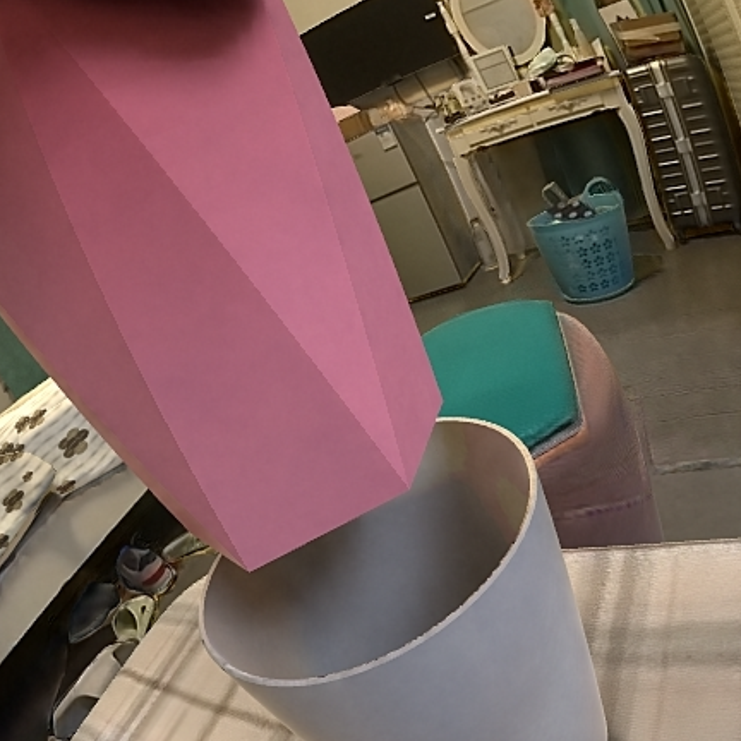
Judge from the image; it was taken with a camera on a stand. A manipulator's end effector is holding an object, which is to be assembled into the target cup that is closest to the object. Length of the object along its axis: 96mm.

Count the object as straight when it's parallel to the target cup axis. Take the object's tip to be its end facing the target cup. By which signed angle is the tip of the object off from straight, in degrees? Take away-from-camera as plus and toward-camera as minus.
-2°
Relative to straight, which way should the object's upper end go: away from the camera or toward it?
Its upper end should go toward the camera.
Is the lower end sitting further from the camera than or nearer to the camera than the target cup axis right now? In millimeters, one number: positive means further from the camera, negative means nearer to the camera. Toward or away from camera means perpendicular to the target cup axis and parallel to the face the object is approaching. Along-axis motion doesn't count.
+4
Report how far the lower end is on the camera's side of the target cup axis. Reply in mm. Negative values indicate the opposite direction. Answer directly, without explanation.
-4
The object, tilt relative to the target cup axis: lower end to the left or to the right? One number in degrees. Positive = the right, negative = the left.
-1
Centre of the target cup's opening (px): [353, 528]
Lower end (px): [313, 468]
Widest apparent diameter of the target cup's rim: 365 px
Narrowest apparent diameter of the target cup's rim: 206 px
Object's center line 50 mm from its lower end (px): [175, 230]
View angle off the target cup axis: 58°
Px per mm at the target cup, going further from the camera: 2.7
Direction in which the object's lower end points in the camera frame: [0.43, 0.77, 0.47]
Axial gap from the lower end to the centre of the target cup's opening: 14 mm
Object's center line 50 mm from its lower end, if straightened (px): [169, 233]
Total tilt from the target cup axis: 2°
